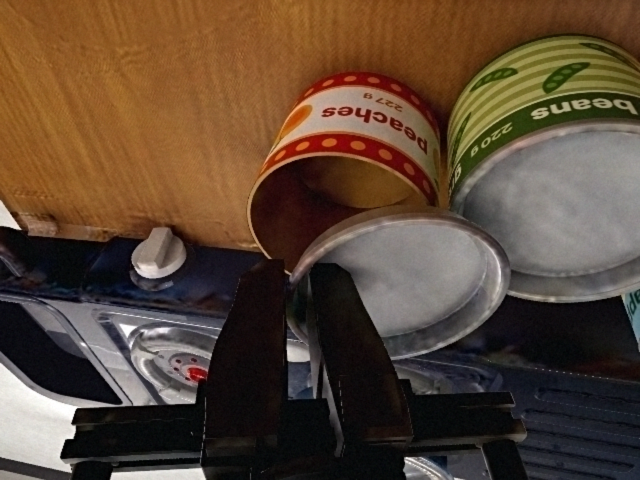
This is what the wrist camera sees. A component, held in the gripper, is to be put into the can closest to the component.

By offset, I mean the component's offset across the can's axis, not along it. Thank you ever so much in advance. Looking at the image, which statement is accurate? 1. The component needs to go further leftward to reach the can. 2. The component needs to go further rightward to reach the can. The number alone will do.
1
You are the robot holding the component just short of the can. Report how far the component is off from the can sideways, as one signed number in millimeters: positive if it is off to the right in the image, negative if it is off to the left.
+18 mm
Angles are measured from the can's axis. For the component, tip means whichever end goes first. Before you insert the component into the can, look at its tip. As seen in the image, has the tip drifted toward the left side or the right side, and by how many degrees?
The left side, 16.0 degrees
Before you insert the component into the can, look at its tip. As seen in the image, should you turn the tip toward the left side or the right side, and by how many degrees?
The right side, 16.0 degrees
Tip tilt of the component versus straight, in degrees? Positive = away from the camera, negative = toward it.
+1.9°
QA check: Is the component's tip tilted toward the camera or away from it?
The tip is tilted 1.9° away from the camera.
